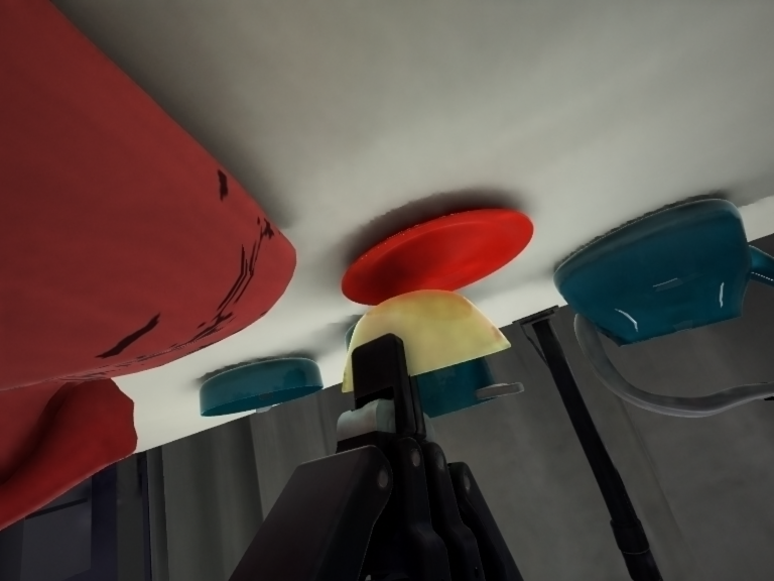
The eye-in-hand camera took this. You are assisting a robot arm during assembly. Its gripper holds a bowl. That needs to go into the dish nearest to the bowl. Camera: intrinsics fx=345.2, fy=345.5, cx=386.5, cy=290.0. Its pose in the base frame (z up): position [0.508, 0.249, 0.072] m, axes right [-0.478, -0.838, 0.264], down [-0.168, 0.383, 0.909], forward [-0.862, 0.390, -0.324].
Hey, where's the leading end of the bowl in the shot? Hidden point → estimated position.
(404, 299)

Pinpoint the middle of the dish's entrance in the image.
(434, 268)

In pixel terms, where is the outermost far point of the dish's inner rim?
(438, 291)

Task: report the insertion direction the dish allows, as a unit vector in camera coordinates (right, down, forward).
[-0.26, -0.91, 0.32]

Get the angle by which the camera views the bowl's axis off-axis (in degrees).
80 degrees

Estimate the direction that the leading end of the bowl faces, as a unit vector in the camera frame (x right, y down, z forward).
[-0.26, -0.94, 0.22]

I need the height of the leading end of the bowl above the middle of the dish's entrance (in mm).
11.3 mm

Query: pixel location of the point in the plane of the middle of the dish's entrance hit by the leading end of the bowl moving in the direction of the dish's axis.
(398, 278)

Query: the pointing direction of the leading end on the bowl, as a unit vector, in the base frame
[0.10, -0.06, -0.99]

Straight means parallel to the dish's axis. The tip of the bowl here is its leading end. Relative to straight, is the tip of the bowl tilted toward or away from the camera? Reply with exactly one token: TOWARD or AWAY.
TOWARD

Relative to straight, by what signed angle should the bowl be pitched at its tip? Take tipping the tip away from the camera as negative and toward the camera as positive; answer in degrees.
-6°

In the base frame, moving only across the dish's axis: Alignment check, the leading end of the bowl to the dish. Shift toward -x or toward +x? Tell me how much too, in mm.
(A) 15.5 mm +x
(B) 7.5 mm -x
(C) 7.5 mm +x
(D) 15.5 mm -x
B

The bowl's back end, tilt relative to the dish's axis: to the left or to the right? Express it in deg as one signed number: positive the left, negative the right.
1

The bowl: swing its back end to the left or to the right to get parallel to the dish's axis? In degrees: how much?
Right, 1 degree
